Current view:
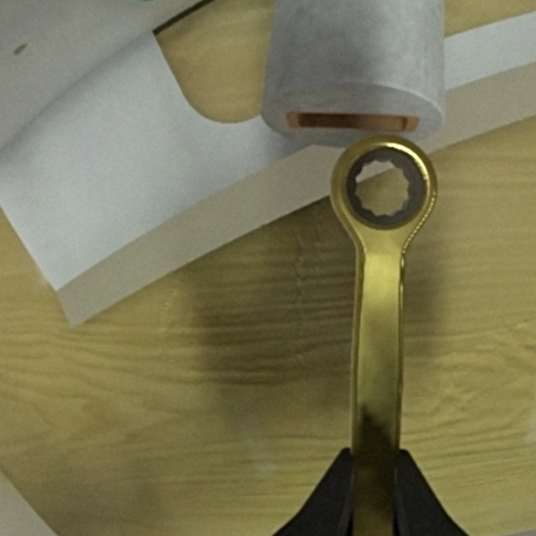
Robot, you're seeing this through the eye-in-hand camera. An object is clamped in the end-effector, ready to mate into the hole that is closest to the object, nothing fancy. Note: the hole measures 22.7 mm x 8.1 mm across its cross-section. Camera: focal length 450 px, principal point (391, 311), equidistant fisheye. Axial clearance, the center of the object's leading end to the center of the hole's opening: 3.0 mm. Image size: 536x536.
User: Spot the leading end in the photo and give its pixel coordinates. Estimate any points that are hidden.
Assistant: (385, 135)
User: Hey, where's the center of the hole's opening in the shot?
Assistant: (352, 121)
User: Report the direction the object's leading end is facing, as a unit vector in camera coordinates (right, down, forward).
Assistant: [0.04, -0.98, -0.20]
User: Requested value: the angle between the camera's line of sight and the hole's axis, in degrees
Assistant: 68.5°
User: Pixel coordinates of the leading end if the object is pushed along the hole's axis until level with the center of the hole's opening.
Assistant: (385, 121)
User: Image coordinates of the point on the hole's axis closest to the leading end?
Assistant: (351, 134)
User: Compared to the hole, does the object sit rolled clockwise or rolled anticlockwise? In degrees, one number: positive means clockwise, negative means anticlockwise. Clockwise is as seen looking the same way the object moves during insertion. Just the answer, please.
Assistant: 3.4
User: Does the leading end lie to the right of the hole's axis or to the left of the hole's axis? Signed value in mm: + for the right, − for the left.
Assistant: 6.9
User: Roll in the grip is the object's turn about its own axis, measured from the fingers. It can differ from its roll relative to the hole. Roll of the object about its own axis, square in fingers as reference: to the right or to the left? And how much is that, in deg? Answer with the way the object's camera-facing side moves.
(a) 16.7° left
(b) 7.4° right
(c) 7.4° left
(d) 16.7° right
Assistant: b
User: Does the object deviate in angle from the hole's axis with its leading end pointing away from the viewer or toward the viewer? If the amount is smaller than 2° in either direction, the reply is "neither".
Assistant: Toward
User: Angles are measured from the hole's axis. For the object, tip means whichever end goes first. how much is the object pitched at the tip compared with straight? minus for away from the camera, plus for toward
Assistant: +9.2°
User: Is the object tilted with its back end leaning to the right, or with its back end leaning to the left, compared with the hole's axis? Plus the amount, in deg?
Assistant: Right, 0.1°
